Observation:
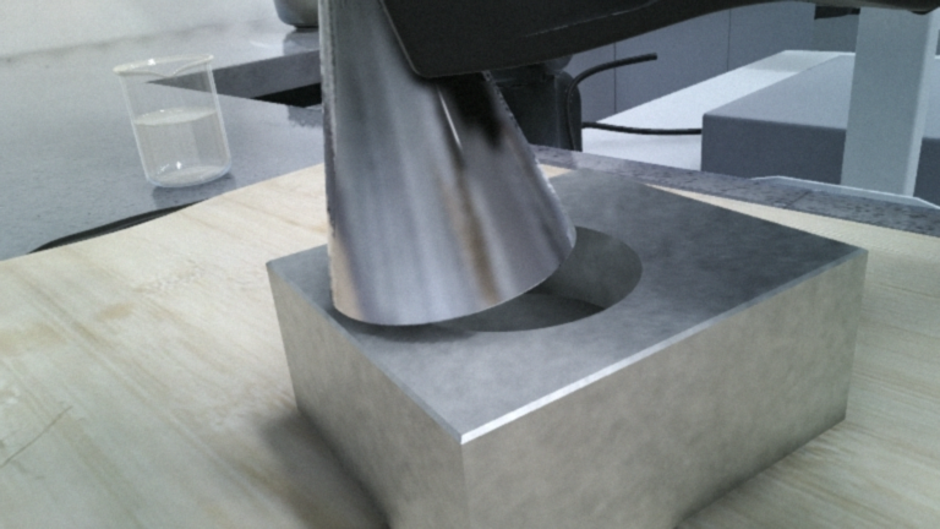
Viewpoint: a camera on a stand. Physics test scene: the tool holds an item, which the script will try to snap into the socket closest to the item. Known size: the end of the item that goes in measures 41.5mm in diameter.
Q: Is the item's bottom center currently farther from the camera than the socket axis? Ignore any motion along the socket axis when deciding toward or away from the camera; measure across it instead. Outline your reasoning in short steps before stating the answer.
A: Bottom at x=451, y=257, socket at x=511, y=268
Gap along the axis ≈ 3.9 mm
Pushed straight in, it lands at x=453, y=278
Its miss has a component of 4.9 px closer to the camera
Scale that way ≈ 2.47 px/mm
Offset = 4.9 / 2.47 = 2.0 mm
Final answer: No
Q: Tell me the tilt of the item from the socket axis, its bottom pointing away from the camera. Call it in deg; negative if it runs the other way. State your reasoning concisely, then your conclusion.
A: If it were straight, the item would be seen about 67° from end-on
It's seen about 66° from end-on
Its top leans 67 - 66 = 1° closer to the camera, so its bottom points farther from the camera
Final answer: +1
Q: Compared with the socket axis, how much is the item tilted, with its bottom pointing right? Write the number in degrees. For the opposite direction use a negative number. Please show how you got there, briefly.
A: Bottom at x=451, y=257
30 mm back along its center line: x=401, y=78
If it were straight, that would be at x=431, y=72
The difference has a component of 29.8 px left
At about 6.74 px/mm, that's 29.8 / 6.74 = 4.4 mm
Its top leans asin(4.4 / 30) = 8° that way, so its bottom points right
Final answer: +8
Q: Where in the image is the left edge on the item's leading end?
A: x=331, y=285
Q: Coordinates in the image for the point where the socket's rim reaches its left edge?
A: x=384, y=280
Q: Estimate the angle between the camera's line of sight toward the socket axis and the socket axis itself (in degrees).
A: 66
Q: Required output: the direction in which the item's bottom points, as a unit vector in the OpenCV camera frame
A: [0.23, 0.88, 0.42]
